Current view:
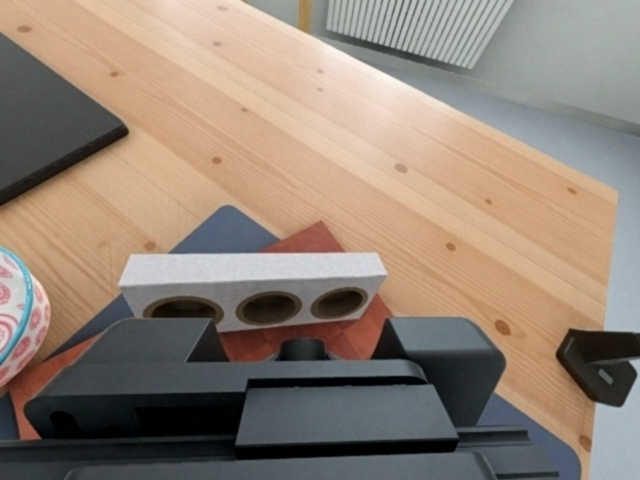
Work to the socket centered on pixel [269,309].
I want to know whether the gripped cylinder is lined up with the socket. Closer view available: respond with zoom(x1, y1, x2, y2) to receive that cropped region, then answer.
zoom(200, 240, 400, 440)
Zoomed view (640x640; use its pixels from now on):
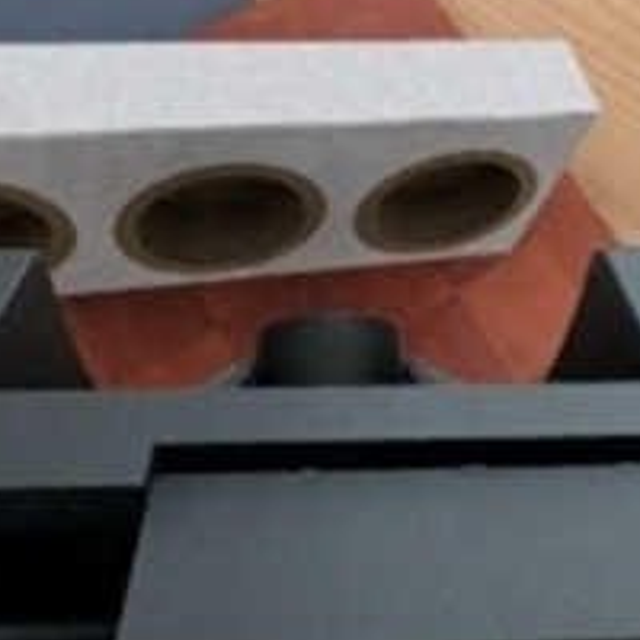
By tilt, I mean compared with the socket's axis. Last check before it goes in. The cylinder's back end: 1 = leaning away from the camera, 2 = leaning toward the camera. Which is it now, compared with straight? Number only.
1
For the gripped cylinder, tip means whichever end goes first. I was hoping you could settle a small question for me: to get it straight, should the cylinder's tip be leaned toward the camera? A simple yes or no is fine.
No
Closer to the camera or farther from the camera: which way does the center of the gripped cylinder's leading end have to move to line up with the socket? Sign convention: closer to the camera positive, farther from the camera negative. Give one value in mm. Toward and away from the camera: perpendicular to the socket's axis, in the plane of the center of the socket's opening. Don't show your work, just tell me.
8.8
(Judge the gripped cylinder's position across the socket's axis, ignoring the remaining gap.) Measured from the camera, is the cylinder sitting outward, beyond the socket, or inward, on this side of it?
Outward
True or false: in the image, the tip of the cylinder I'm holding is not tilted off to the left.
True
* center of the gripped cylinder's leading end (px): [330, 335]
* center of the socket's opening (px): [223, 223]
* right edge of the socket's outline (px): [307, 209]
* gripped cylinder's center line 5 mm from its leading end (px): [329, 362]
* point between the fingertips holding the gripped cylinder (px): [324, 377]
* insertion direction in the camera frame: [-0.21, -0.70, 0.68]
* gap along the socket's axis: 23.2 mm
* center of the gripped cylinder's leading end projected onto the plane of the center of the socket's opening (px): [312, 229]
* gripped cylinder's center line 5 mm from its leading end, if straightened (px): [334, 360]
